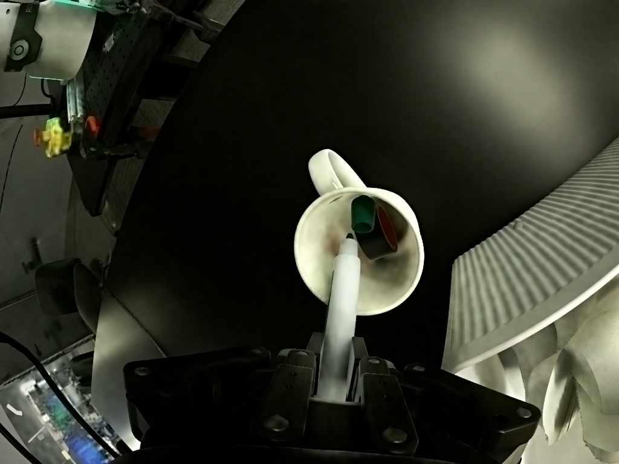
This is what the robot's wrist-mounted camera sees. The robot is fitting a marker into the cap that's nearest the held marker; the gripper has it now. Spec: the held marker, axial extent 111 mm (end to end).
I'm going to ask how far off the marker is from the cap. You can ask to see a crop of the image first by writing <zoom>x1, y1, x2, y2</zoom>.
<zoom>300, 190, 400, 290</zoom>
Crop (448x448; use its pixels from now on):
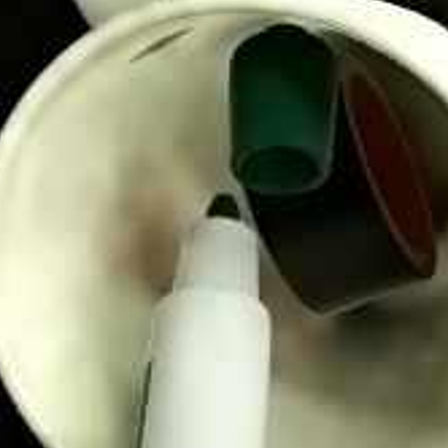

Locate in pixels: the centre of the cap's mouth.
[279, 170]

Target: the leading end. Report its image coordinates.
[224, 198]

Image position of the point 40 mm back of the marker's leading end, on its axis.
[200, 433]

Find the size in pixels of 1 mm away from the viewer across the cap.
3.4

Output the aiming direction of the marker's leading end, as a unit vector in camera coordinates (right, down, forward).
[0.16, -0.81, 0.56]

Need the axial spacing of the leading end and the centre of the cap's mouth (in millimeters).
9.9 mm

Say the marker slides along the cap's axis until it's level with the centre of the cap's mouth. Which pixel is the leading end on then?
[230, 146]

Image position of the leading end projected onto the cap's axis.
[274, 221]

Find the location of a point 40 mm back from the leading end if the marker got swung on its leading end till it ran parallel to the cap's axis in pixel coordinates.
[195, 437]

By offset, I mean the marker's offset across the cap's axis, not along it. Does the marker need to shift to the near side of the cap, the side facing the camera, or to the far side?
far

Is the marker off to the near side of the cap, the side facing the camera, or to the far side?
near

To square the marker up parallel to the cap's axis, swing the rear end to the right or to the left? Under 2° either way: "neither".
neither
